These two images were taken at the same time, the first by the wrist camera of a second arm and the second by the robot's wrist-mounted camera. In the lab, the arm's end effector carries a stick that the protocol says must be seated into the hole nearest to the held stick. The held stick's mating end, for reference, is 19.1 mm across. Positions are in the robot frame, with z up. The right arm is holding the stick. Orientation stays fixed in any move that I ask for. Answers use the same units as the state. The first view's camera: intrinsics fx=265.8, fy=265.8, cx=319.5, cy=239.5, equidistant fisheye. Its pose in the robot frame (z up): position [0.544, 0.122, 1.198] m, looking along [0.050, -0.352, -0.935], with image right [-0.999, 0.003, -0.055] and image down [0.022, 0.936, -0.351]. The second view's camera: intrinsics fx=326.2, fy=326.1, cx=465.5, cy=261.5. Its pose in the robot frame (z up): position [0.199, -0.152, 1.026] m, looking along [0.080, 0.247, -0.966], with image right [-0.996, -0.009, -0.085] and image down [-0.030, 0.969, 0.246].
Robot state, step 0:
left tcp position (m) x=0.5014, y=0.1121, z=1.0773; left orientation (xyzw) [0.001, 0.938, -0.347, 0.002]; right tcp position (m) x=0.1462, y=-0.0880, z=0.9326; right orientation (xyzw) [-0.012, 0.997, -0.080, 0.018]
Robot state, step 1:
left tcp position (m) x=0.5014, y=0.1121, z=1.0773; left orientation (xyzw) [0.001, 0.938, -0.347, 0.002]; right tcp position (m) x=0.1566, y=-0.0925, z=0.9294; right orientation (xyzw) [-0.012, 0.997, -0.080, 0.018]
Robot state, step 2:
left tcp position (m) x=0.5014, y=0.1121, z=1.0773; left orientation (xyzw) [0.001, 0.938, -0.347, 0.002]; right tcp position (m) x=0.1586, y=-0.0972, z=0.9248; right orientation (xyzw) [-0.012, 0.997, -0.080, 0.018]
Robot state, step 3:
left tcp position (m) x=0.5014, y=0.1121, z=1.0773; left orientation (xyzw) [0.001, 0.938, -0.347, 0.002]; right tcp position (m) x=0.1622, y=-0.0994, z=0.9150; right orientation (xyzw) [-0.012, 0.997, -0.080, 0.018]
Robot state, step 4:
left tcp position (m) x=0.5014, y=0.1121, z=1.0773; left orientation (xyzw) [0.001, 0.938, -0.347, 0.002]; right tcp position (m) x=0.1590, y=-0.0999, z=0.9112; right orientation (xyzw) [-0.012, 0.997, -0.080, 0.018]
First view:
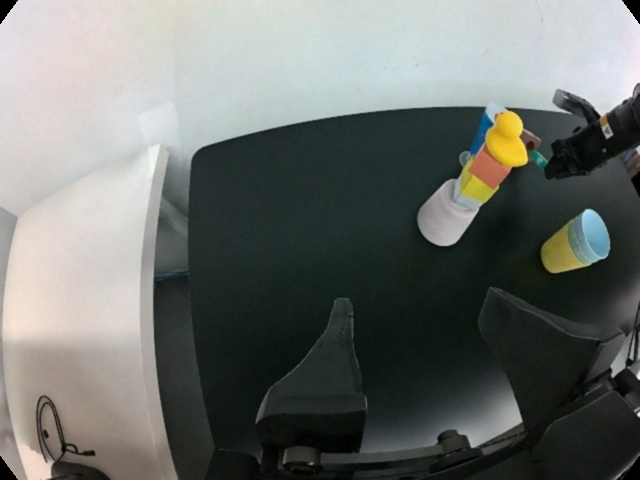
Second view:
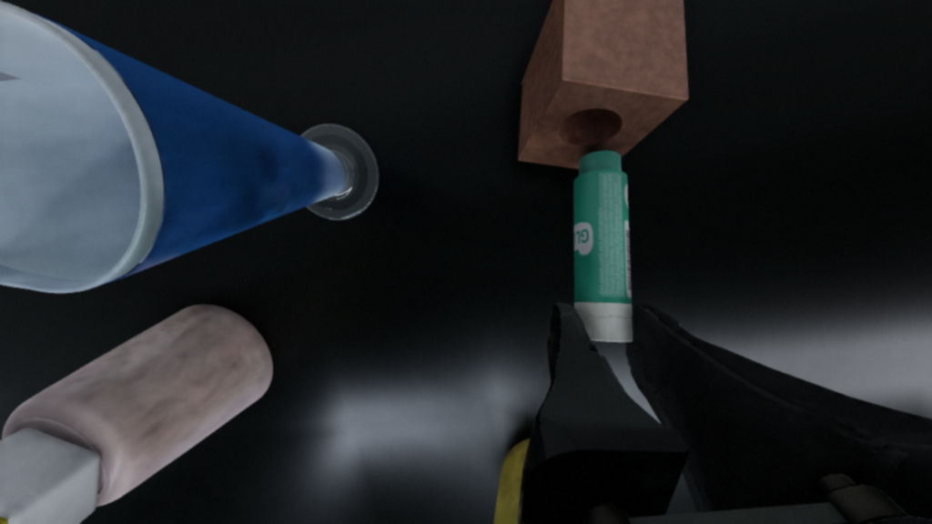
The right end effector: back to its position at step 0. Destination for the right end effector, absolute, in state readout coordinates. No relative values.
x=0.1462, y=-0.0880, z=0.9326
